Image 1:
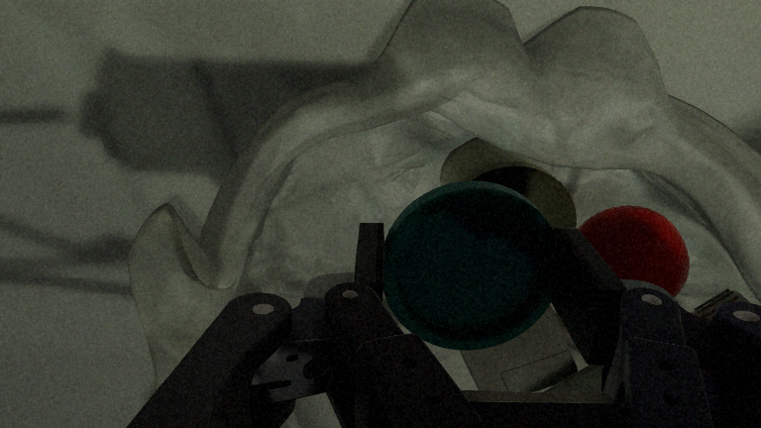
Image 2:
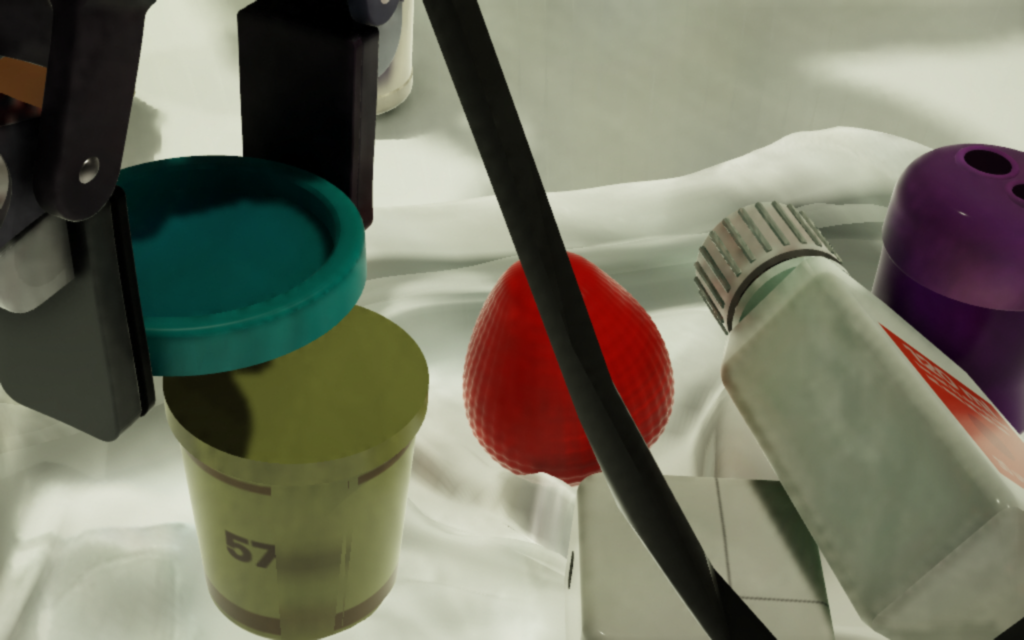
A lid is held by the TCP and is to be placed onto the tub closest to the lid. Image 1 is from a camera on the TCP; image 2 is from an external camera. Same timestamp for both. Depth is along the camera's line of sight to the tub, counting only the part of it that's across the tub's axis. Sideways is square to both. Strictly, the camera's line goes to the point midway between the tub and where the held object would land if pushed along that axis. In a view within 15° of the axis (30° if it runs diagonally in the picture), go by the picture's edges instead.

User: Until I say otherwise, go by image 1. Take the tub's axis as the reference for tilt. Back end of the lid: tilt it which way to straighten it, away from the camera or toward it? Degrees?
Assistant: Away from the camera, 4°
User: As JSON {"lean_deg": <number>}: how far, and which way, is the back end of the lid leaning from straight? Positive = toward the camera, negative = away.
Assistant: {"lean_deg": 4}
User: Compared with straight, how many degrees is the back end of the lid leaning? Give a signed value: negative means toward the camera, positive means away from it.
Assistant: -4°
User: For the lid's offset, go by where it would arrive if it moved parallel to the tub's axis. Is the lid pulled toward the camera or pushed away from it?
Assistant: pulled
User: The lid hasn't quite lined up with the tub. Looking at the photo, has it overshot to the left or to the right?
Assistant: It has overshot to the left.
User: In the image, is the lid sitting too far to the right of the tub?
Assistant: No
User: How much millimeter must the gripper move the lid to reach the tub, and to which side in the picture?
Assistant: 16.0 mm to the right
